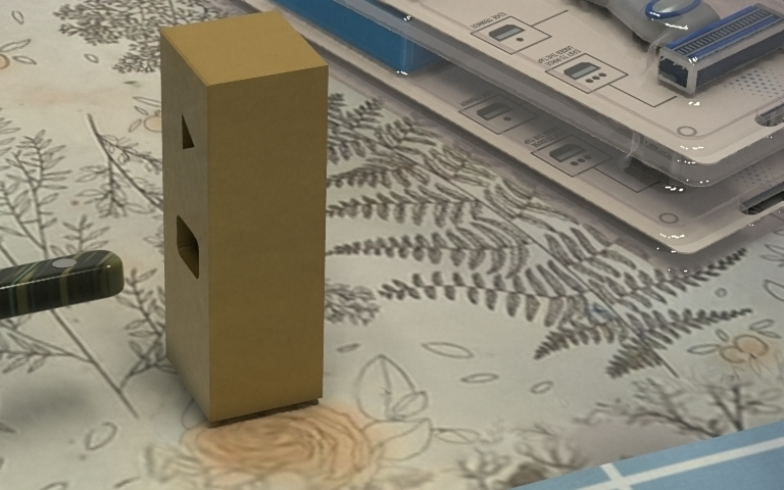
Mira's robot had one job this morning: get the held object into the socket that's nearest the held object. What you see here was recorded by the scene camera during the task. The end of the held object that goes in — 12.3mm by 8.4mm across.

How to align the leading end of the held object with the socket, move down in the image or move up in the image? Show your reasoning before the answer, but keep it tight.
Leading end at (120, 269), socket at (187, 246)
Gap along the axis ≈ 16.8 mm
Pushed straight in, it lands at (190, 256)
Its miss has a component of 9.8 px down in the image
Scale that way ≈ 4.36 px/mm
Offset = 9.8 / 4.36 = 2.2 mm
Final answer: up
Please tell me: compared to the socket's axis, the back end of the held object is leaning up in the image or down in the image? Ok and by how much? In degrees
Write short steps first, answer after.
Leading end at (120, 269)
20 mm back along its center line: (36, 286)
If it were straight, that would be at (35, 286)
The difference has a component of 0.5 px down in the image
At about 4.47 px/mm, that's 0.5 / 4.47 = 0.1 mm
Its back end leans asin(0.1 / 20) = 0° that way
Final answer: 0°
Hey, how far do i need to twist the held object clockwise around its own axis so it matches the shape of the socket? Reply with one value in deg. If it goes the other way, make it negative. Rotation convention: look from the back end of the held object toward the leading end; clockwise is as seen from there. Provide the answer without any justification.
+10
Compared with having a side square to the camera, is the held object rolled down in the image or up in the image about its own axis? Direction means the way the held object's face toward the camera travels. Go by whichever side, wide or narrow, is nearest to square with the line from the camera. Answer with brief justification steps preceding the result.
Across its leading end, its midline runs from (119, 253) to (122, 286)
Square to the camera, that would run from (117, 252) to (124, 287)
So it's rolled about 22° down in the image
Final answer: down
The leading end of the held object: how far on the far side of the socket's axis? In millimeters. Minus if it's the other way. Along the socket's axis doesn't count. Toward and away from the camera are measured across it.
-0.7
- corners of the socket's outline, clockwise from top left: (176, 211), (198, 241), (199, 282), (177, 252)
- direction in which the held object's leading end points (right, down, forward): [0.91, -0.19, 0.38]
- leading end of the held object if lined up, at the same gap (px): (118, 260)
